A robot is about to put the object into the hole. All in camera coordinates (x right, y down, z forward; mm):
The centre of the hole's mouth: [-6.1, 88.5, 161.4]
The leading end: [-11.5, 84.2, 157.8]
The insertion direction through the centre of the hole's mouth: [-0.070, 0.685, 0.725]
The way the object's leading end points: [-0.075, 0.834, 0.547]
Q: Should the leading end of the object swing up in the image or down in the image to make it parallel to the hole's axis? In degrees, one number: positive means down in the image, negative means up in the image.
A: -13
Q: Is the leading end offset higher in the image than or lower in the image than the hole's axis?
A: Higher
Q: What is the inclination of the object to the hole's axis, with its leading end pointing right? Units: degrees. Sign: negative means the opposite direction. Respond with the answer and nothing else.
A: 0
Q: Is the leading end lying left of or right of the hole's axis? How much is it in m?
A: Left, 0.006 m
